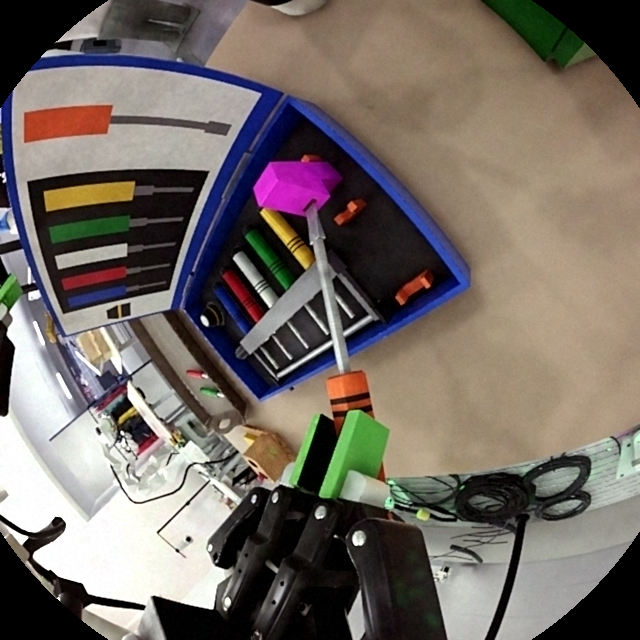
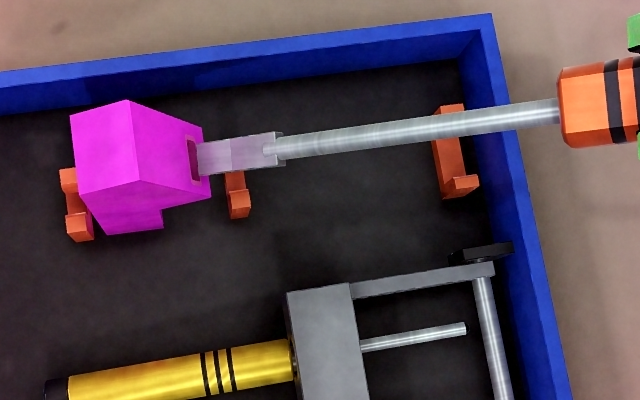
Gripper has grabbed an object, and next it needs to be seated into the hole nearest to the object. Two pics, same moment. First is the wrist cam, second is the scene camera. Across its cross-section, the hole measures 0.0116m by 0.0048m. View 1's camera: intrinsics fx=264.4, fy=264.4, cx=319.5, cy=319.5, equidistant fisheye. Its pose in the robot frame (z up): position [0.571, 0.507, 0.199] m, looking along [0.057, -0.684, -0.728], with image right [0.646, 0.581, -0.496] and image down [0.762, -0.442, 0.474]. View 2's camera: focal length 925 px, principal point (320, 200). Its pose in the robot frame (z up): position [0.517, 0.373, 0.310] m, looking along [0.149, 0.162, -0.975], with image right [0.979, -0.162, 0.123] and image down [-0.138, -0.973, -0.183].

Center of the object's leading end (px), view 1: (310, 207)
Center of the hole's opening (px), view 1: (310, 205)
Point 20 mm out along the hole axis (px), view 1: (321, 229)
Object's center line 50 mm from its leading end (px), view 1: (325, 279)
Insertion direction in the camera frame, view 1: [-0.34, -0.89, 0.29]
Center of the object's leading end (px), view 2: (198, 159)
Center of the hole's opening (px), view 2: (193, 160)
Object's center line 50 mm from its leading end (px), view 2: (363, 137)
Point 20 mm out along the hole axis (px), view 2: (258, 144)
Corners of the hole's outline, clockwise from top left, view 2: (186, 138), (194, 141), (200, 181), (192, 179)
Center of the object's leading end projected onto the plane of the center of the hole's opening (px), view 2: (193, 161)
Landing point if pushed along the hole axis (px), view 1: (309, 205)
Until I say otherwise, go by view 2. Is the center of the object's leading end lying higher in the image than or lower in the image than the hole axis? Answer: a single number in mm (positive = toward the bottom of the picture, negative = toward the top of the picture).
0
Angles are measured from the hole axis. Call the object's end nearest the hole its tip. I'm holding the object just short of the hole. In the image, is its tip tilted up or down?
Up
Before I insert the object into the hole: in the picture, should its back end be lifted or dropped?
Lifted
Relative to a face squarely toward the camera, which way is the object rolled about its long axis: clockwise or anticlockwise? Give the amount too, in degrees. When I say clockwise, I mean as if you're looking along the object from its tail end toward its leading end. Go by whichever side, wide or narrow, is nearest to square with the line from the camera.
Clockwise, 6°
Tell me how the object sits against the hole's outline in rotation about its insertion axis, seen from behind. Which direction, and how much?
Counterclockwise, 5 degrees
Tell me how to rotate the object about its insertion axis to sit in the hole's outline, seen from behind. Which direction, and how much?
Clockwise, 5 degrees
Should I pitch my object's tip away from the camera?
No.
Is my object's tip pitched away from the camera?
Yes.
